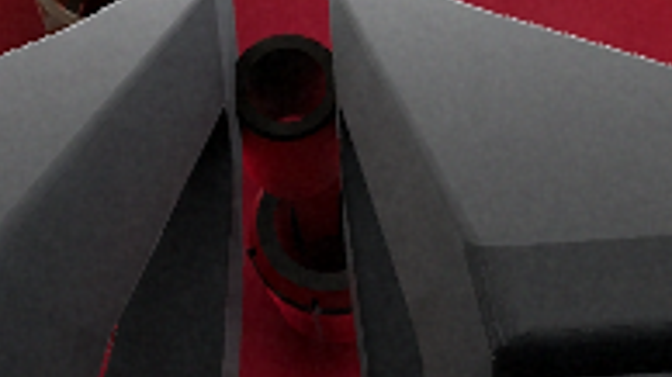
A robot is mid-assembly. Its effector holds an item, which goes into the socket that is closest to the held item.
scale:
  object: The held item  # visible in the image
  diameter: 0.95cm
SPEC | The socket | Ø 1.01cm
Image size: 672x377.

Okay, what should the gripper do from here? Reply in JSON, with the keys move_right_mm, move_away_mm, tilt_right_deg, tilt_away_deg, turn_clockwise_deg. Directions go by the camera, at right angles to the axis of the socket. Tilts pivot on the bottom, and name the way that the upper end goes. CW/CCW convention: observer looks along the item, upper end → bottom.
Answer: {"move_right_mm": 2.3, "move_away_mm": -4.5, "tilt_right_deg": 0, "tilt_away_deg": 3, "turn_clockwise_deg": 0}
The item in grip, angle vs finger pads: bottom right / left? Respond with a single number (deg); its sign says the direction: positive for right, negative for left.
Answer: 0
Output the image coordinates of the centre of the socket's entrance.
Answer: (329, 218)
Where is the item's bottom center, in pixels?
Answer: (295, 149)
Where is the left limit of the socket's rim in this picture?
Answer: (274, 225)
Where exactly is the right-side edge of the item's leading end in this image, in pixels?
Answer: (347, 143)
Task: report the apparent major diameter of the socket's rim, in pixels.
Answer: 109 px
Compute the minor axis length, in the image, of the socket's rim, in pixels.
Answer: 104 px
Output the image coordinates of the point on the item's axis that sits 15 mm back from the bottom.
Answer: (286, 84)
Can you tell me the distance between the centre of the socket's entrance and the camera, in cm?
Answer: 13.0 cm
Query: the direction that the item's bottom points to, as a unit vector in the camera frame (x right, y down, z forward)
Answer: [0.03, 0.55, 0.84]
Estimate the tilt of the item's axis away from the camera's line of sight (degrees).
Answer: 21 degrees
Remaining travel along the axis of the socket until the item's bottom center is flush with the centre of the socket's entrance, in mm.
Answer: 6.3 mm
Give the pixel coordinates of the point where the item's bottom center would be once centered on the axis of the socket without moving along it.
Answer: (326, 192)
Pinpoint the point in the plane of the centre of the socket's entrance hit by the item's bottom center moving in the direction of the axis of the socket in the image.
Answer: (299, 177)
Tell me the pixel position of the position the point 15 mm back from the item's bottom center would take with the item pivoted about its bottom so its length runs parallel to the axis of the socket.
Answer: (285, 75)
